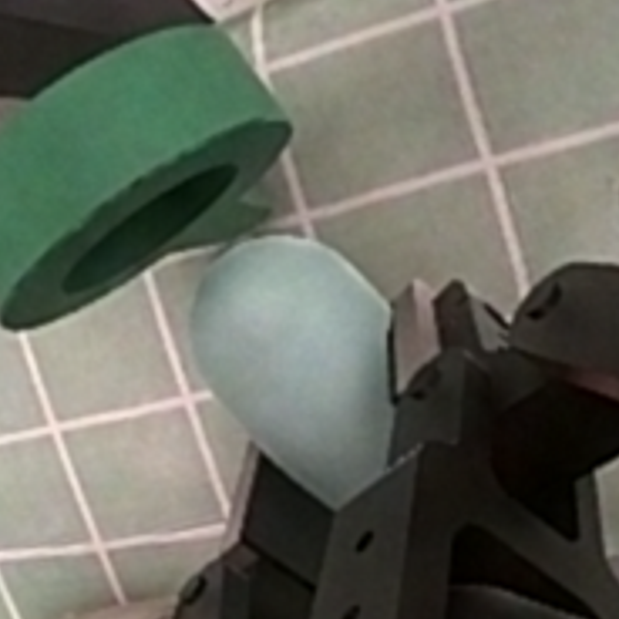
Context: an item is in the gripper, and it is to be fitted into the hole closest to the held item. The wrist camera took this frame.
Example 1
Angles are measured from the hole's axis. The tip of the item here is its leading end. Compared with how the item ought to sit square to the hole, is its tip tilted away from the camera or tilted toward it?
Away from the camera
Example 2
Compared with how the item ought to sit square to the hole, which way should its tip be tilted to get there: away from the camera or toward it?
Toward it
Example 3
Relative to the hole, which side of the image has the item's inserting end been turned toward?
Left
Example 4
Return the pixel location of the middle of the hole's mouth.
(150, 230)
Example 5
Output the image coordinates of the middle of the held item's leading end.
(219, 259)
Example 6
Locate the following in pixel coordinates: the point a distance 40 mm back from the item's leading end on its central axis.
(377, 438)
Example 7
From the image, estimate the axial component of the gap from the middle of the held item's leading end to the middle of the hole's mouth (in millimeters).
11 mm
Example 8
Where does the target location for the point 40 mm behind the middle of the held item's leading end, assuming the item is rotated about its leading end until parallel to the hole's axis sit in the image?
(359, 451)
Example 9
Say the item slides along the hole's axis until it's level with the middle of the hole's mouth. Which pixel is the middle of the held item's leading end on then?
(182, 207)
